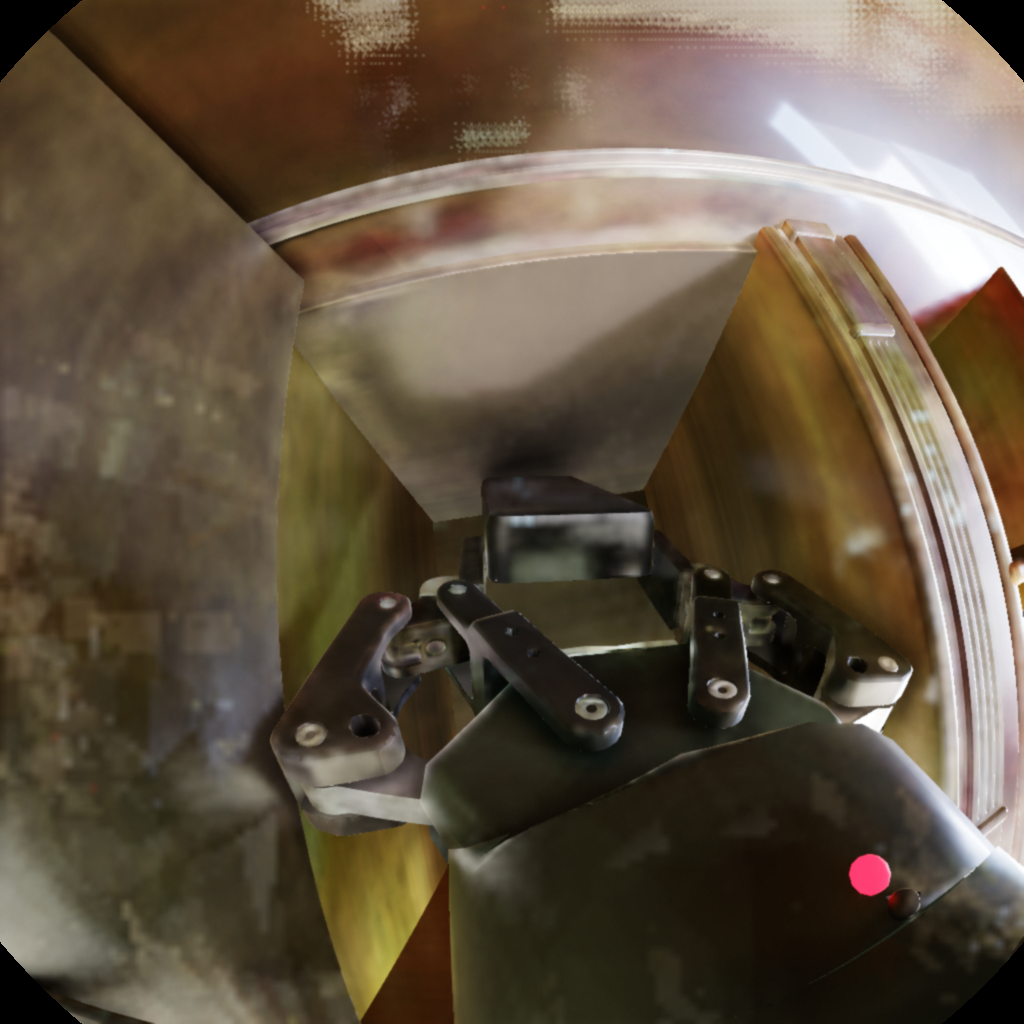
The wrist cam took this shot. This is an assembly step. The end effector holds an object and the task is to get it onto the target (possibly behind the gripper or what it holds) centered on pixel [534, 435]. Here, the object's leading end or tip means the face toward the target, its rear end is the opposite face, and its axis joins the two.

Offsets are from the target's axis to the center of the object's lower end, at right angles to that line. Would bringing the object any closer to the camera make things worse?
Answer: Yes

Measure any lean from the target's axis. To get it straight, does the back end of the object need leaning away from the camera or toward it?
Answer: Toward the camera

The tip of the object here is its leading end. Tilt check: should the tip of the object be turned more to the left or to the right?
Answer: left

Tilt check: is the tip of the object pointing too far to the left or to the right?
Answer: right

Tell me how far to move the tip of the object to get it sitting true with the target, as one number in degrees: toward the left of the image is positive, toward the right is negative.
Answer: 9°
